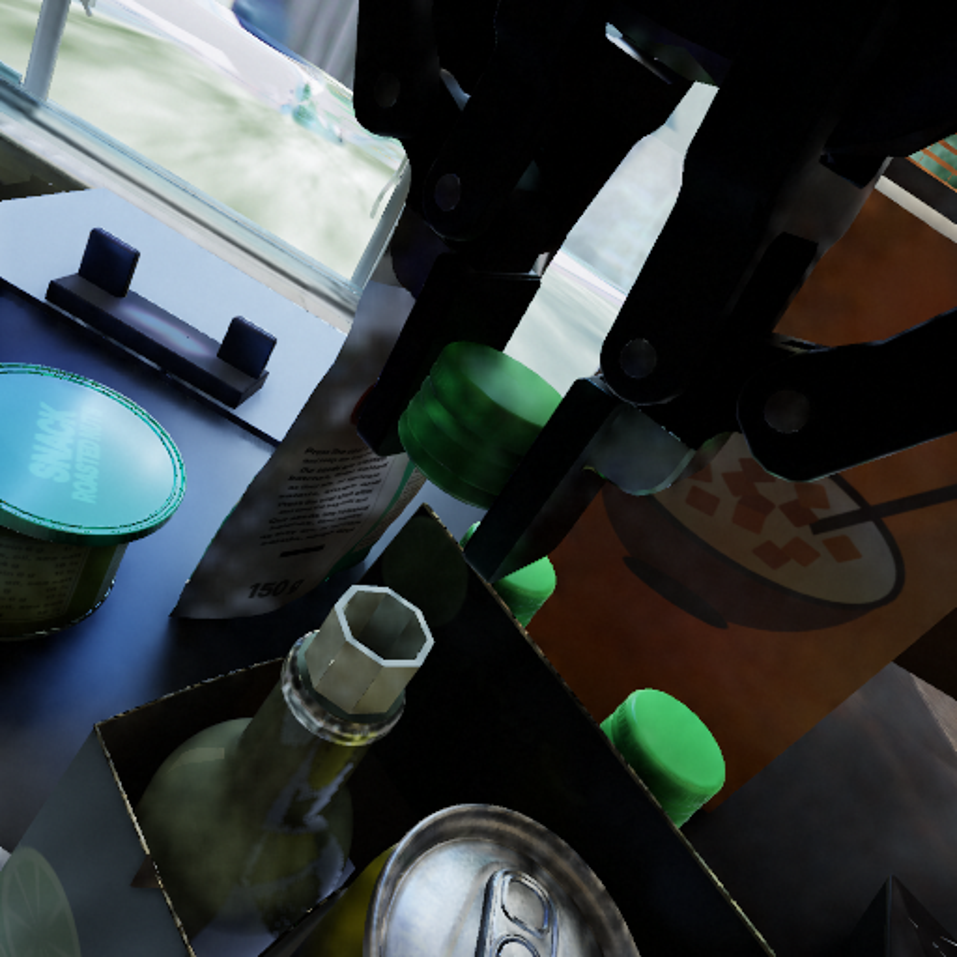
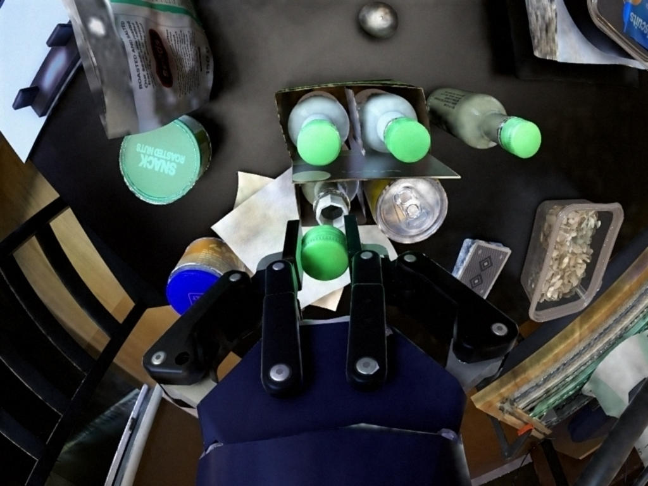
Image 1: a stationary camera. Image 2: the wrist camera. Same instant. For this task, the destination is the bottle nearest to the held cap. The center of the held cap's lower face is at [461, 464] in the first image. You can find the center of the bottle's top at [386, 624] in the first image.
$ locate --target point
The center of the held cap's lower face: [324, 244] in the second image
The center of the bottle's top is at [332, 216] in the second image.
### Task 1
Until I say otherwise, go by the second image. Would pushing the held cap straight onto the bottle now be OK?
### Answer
No. Shift the held cap 5.3 mm right. Then guide it straight on.
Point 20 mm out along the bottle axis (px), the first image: [437, 549]
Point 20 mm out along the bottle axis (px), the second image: [333, 231]
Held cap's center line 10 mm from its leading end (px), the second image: [324, 254]
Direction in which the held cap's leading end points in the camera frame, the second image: [-0.01, -0.50, 0.87]
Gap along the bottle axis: 35.0 mm
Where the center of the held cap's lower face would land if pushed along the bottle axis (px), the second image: [324, 217]
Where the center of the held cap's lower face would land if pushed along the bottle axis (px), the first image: [370, 603]

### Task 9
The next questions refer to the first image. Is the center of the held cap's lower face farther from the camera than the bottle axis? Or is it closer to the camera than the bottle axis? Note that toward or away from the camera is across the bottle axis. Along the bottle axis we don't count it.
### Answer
Farther

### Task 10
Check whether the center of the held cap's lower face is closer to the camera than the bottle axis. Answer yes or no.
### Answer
No
